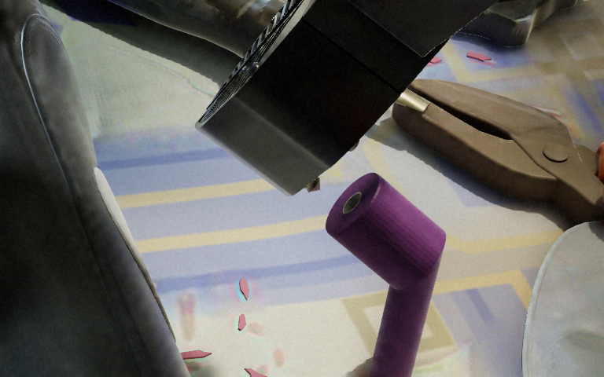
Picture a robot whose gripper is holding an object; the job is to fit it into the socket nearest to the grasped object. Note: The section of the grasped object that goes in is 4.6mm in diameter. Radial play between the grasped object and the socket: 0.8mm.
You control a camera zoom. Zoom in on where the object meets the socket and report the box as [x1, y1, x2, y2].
[280, 150, 380, 250]
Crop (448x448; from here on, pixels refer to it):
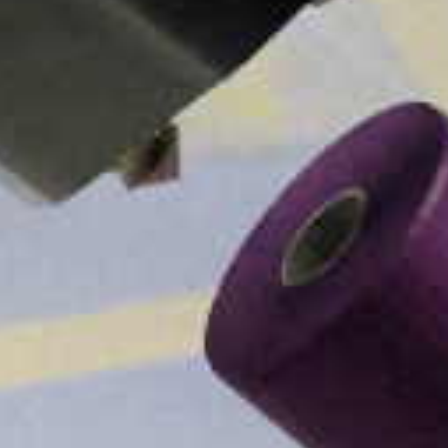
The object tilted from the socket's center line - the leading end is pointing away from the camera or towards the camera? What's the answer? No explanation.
Towards
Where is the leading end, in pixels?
[180, 179]
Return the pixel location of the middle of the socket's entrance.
[323, 237]
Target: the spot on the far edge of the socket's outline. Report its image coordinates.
[308, 224]
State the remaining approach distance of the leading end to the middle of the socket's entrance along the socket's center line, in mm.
8.1 mm
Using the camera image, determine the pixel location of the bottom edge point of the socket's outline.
[287, 280]
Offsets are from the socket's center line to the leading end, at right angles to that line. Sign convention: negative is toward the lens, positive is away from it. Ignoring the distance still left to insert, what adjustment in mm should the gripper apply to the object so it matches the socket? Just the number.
-1.4
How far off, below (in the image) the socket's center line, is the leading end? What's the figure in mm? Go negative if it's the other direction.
2.6
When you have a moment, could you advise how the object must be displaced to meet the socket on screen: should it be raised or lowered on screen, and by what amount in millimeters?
Raised, 2.6 mm
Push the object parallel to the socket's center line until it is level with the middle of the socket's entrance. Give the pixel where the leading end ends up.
[286, 267]
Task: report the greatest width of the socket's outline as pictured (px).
110
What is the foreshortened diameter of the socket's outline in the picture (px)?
40
